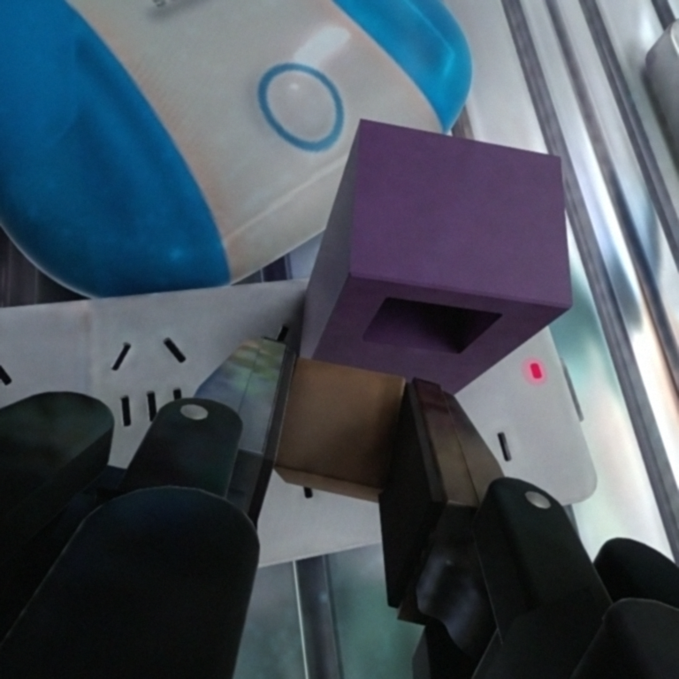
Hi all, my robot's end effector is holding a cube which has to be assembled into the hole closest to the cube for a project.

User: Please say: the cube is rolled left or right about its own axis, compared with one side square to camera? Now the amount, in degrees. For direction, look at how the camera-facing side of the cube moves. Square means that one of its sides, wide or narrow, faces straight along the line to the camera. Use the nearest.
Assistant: left, 6°
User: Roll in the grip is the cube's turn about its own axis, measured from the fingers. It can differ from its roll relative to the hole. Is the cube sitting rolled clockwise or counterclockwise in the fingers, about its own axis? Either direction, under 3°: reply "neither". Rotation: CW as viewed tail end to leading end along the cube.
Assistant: counterclockwise
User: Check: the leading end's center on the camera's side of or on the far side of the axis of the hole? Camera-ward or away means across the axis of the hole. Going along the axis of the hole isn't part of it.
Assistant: far side
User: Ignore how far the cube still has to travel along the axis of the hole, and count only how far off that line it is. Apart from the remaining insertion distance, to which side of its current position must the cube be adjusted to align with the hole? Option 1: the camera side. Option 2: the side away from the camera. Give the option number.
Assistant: 1
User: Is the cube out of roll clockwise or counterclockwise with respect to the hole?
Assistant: counterclockwise
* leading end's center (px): (352, 383)
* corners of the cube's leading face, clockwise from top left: (296, 355), (405, 376), (401, 407), (307, 388)
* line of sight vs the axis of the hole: 67°
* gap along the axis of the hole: 9.8 mm
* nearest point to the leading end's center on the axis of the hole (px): (425, 378)
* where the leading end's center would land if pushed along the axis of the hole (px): (355, 335)
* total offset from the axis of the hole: 14.3 mm
